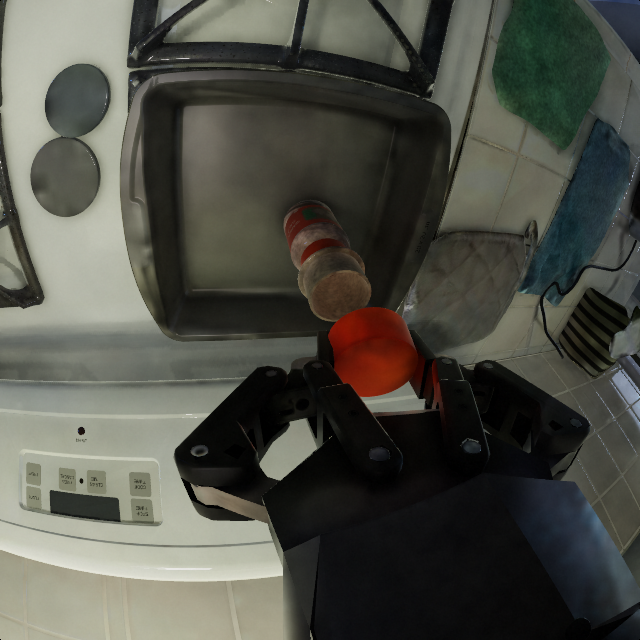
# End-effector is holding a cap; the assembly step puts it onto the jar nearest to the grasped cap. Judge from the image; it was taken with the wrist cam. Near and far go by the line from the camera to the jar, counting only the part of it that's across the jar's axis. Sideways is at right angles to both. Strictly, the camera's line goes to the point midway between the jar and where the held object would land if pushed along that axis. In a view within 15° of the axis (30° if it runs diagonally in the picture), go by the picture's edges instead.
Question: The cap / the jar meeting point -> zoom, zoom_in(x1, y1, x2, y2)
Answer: zoom_in(270, 240, 430, 400)
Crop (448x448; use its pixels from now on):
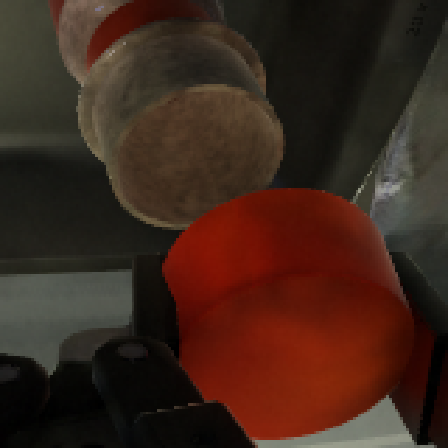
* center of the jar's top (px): [198, 161]
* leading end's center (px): [274, 277]
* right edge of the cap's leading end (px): [383, 240]
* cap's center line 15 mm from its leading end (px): [288, 336]
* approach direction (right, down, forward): [-0.21, -0.65, 0.73]
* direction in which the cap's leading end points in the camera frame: [-0.05, -0.65, 0.76]
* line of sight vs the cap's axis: 45°
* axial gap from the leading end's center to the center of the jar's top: 33.9 mm
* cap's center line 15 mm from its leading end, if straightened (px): [301, 335]
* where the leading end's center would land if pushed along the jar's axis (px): [223, 168]
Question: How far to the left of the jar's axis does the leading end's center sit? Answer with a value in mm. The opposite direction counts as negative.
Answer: -4.2
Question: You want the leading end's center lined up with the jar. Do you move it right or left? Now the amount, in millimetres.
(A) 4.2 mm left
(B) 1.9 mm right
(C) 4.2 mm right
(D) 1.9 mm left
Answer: A
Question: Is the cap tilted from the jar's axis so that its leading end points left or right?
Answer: right
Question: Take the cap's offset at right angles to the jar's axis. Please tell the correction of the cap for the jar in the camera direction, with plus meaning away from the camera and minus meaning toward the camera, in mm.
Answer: -4.8 mm
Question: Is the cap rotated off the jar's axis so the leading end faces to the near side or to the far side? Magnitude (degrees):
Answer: 5° to the far side
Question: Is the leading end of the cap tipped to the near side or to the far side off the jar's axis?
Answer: far side
